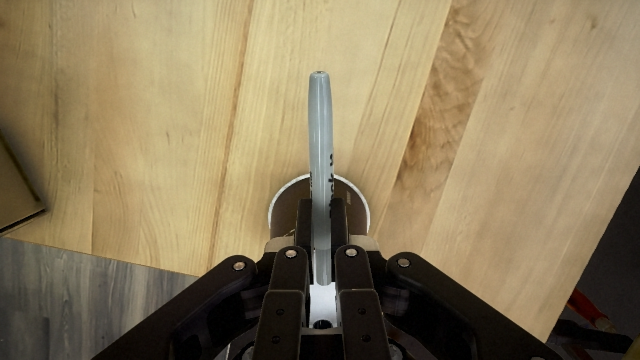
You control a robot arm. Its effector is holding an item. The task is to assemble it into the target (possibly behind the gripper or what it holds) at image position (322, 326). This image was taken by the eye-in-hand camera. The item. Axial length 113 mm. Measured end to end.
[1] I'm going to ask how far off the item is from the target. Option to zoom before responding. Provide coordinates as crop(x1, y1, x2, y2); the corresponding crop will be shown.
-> crop(240, 220, 380, 360)
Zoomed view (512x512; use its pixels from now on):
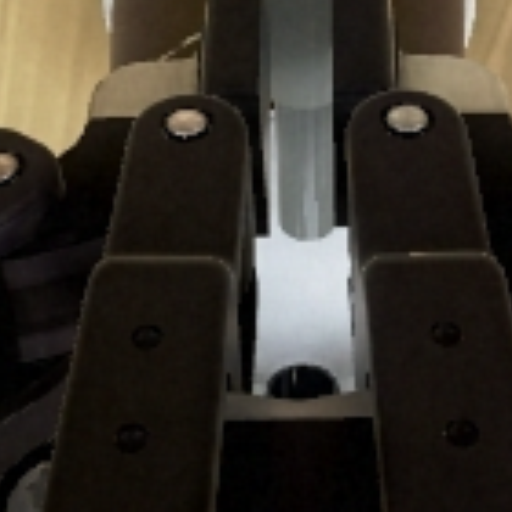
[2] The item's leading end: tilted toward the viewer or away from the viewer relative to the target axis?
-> Away
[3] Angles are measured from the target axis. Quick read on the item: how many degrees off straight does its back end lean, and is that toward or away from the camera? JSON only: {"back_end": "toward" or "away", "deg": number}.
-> {"back_end": "toward", "deg": 11.2}
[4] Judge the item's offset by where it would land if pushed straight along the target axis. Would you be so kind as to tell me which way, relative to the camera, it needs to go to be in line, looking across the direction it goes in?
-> Away from the camera
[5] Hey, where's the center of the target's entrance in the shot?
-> [302, 388]
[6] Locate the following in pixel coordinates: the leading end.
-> [307, 218]
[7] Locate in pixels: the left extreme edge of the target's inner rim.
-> [270, 390]
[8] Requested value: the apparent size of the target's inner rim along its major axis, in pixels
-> 63 px
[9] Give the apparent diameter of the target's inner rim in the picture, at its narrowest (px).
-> 44 px
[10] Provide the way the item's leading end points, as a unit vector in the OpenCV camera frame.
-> [0.02, 0.87, 0.49]
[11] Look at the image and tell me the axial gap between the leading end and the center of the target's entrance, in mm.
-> 35.2 mm
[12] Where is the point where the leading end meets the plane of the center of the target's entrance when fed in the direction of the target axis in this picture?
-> [314, 407]
